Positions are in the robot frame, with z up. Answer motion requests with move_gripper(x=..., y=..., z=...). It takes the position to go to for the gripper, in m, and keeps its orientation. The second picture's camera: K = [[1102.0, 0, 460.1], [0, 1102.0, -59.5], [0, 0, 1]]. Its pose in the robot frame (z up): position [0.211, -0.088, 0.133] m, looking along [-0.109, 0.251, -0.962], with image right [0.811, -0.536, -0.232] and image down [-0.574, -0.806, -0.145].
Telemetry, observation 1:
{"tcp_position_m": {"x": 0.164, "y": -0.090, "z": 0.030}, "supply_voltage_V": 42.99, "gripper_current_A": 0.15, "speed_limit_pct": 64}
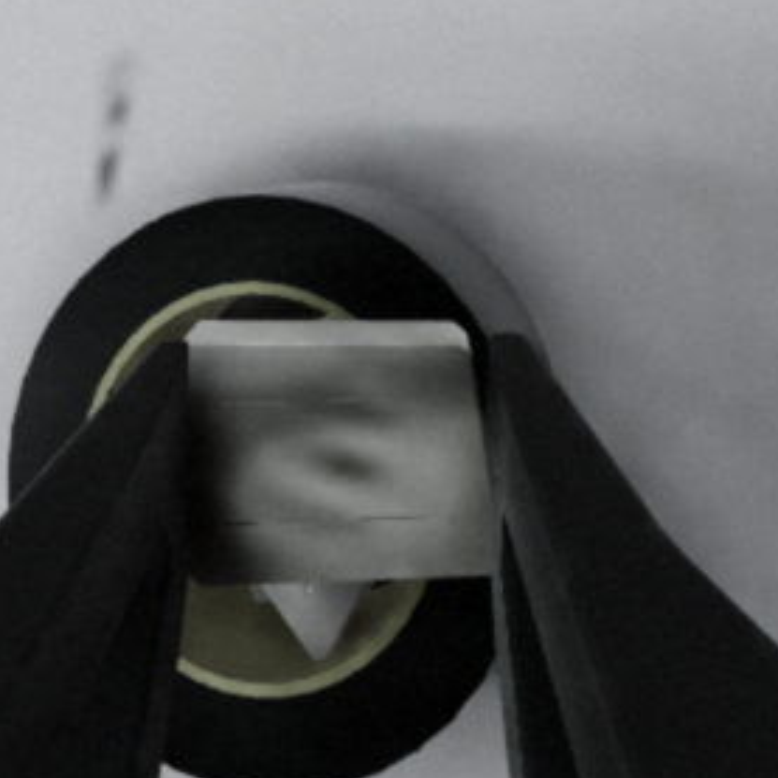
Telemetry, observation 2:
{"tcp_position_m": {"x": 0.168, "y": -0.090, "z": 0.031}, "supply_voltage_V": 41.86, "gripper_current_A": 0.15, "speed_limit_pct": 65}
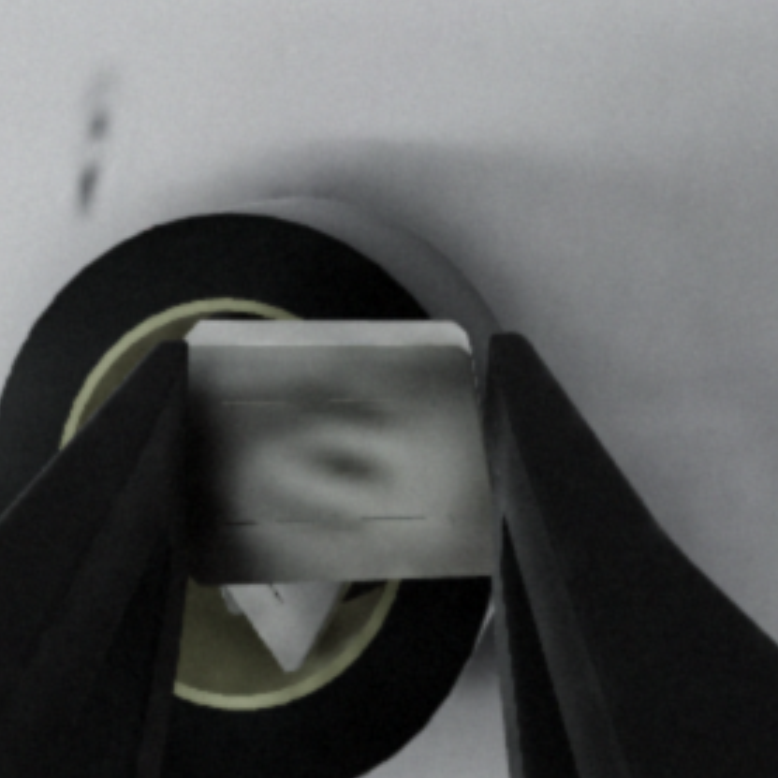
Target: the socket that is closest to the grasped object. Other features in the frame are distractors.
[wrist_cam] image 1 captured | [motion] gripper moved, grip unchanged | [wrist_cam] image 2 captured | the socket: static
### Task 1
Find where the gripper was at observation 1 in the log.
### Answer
{"x": 0.164, "y": -0.090, "z": 0.030}

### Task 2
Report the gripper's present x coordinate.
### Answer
0.168

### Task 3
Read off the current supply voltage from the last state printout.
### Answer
41.86 V

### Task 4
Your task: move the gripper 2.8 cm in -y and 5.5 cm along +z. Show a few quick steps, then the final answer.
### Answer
Now at {"x": 0.168, "y": -0.090, "z": 0.031}
Move by {"x": 0.000, "y": -0.028, "z": 0.055}
x: 0.168 + 0.000 = 0.168
y: -0.090 - 0.028 = -0.118
z: 0.031 + 0.055 = 0.086
Final answer: move_gripper(x=0.168, y=-0.118, z=0.086)
